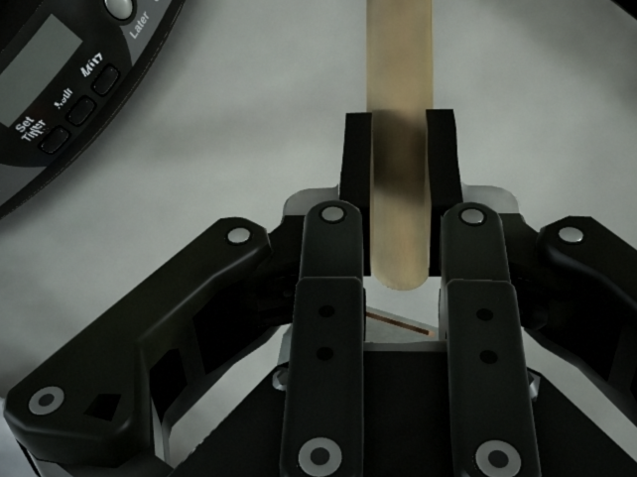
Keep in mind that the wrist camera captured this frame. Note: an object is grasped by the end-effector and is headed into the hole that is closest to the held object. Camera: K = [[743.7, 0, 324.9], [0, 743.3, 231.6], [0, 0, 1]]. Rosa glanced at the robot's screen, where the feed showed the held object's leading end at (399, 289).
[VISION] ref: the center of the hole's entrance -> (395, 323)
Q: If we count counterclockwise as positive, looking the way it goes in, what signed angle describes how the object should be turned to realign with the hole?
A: 3.0°

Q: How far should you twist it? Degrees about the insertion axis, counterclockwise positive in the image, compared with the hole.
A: +3.0

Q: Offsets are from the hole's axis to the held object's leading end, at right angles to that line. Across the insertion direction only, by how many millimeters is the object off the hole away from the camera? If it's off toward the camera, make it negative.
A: +10.9 mm

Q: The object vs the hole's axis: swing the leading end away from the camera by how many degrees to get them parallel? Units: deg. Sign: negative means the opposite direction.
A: -5.9

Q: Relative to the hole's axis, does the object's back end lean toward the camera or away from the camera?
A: Toward

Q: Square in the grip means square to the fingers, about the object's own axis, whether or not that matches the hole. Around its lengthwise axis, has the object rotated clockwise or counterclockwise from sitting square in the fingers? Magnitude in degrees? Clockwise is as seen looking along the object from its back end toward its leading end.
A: Clockwise, 13.7°

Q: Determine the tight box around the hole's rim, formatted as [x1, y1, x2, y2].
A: [362, 310, 429, 335]

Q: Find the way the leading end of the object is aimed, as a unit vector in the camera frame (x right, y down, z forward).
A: [0.04, 0.90, 0.44]

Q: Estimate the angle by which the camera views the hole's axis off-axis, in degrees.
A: 62.0°

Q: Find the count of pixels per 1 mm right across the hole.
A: 3.7

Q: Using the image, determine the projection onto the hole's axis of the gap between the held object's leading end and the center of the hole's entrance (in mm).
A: 4.8 mm

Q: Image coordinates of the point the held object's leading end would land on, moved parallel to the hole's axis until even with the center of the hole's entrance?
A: (395, 304)
